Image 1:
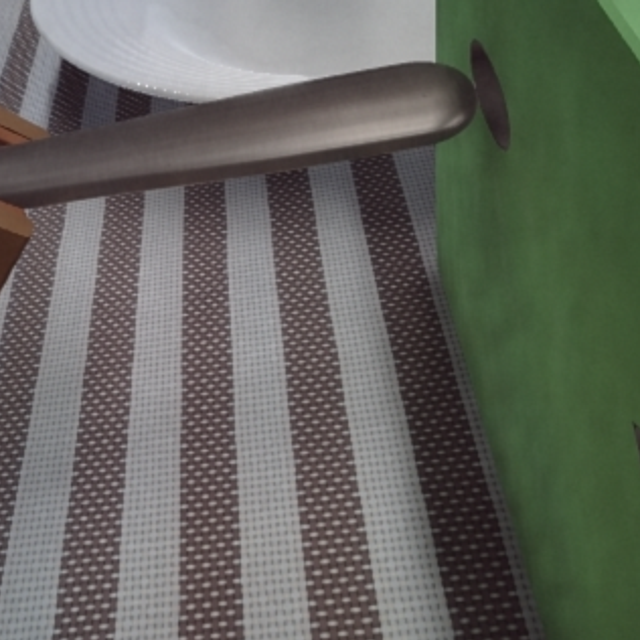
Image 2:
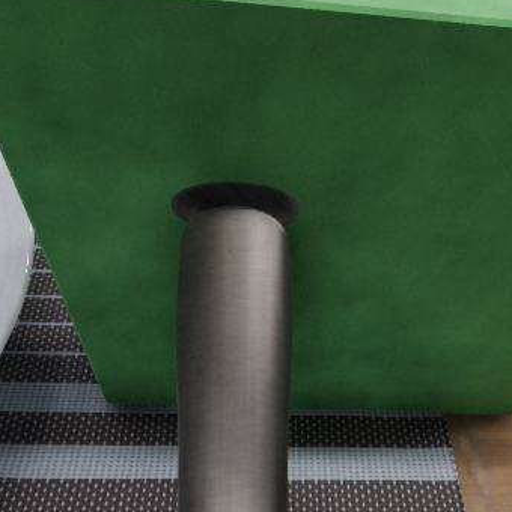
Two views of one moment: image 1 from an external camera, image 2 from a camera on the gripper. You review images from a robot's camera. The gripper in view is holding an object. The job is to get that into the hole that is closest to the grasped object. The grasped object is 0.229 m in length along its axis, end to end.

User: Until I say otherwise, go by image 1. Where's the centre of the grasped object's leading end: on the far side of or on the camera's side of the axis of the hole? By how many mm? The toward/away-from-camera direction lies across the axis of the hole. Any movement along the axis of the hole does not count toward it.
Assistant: camera's side, 0.6 mm
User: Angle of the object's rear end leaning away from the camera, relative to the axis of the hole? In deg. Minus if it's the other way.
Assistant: -1
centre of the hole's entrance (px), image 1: (488, 92)
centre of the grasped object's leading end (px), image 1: (475, 91)
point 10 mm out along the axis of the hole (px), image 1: (416, 105)
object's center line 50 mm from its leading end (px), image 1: (130, 154)
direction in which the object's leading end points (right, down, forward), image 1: [0.98, -0.15, -0.12]
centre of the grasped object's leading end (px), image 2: (236, 211)
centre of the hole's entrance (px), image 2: (235, 208)
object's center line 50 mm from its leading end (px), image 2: (231, 433)
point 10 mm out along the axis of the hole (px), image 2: (233, 243)
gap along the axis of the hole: 1.9 mm
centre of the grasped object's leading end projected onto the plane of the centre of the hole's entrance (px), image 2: (236, 205)
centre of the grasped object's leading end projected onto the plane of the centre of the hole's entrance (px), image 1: (489, 89)
